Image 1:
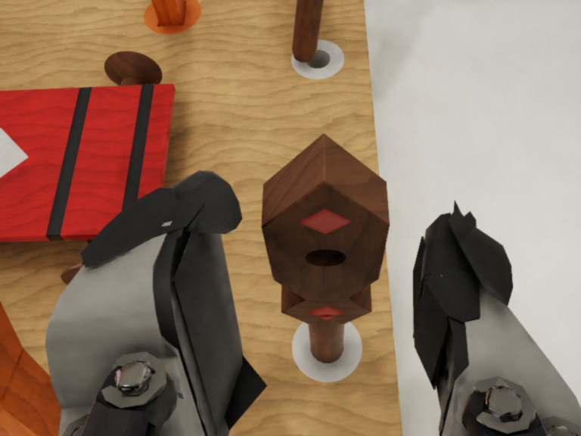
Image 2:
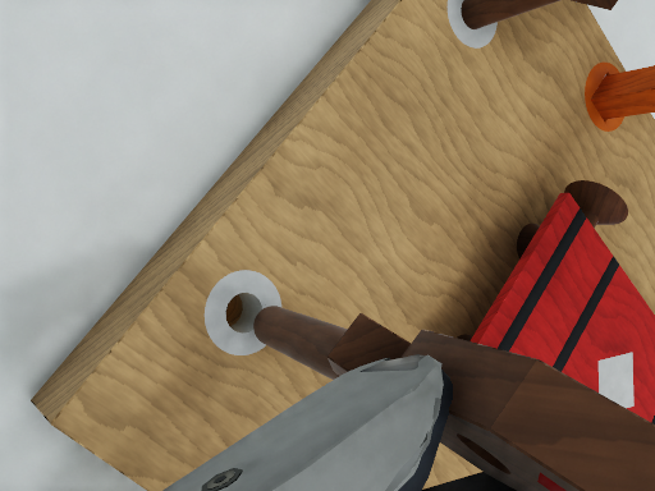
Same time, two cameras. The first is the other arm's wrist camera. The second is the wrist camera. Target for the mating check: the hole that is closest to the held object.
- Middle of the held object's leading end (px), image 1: (303, 56)
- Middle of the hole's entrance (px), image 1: (317, 59)
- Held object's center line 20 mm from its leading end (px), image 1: (308, 17)
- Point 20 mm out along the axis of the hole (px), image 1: (316, 24)
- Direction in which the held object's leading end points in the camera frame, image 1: [-0.08, 0.58, 0.81]
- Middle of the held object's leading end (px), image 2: (268, 323)
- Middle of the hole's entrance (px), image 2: (244, 312)
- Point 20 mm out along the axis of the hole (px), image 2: (278, 320)
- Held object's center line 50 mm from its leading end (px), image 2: (337, 353)
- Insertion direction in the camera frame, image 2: [-0.54, -0.02, 0.84]
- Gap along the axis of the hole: 3.5 mm
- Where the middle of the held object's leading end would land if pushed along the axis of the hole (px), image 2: (262, 322)
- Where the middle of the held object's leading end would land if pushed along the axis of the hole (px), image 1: (303, 62)
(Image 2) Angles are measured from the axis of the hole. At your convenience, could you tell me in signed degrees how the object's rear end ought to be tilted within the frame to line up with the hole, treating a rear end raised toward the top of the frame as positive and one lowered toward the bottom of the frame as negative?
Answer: +3°
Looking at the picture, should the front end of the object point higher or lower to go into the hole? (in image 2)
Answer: lower
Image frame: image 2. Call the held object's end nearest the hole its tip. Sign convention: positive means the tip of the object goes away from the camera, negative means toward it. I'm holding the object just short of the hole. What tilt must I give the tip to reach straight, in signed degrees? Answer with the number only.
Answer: -10
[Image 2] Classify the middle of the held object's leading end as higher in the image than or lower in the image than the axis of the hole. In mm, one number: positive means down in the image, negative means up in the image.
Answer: +1.4
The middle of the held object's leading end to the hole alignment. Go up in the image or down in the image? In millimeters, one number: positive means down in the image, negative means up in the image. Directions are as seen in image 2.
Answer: -1.4
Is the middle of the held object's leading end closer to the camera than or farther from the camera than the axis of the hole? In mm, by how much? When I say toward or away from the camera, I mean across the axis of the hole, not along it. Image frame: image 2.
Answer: Farther, 6.4 mm
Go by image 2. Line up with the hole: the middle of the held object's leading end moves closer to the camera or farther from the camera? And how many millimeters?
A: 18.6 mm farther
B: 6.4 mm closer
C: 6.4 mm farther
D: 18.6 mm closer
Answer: B
